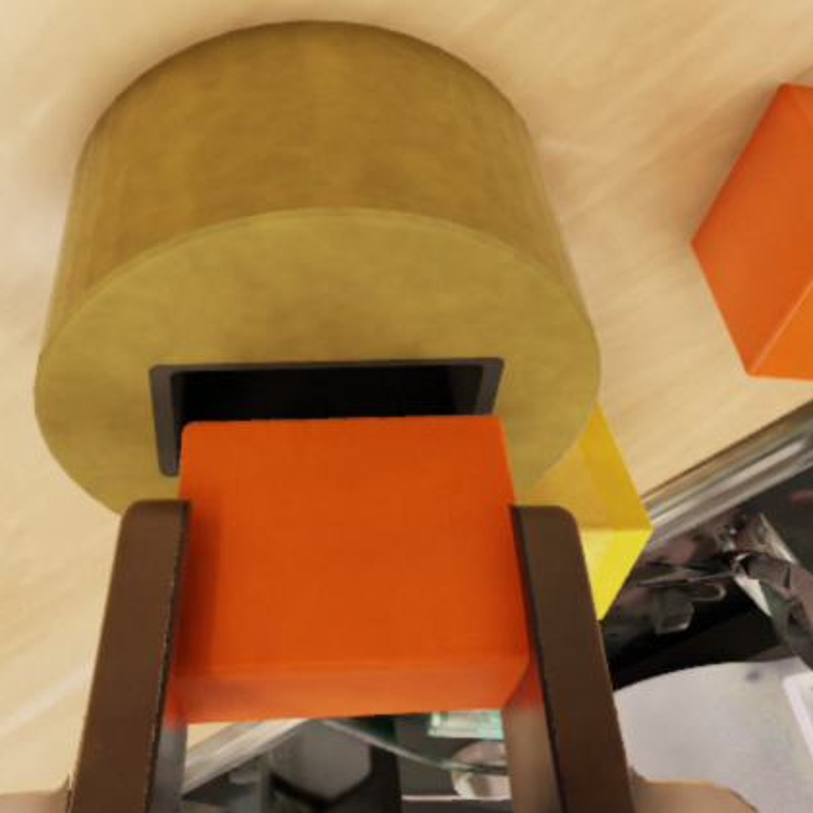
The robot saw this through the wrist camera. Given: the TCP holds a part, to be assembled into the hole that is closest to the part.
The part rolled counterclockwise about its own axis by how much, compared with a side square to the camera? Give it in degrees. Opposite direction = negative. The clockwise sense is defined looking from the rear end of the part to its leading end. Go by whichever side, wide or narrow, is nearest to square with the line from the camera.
-3

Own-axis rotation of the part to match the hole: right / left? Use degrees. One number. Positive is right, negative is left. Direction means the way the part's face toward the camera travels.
1

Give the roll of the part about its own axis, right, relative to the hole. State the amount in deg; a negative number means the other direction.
-1

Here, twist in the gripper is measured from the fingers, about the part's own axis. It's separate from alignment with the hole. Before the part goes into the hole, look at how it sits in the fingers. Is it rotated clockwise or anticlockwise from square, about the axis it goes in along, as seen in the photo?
It's rotated anticlockwise from square.

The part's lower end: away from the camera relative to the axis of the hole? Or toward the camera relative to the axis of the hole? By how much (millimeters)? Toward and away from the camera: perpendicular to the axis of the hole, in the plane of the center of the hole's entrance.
2.1 mm toward

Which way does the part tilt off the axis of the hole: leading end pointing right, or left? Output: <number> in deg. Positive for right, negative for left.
1
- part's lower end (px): (341, 462)
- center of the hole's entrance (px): (325, 419)
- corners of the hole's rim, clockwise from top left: (166, 371), (485, 364), (462, 460), (178, 471)
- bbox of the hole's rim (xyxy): [166, 364, 485, 471]
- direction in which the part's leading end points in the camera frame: [-0.07, -0.70, 0.71]
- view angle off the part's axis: 55°
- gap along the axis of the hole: 8.0 mm
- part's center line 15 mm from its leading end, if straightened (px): (349, 576)
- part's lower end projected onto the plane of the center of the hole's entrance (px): (337, 409)
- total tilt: 2°
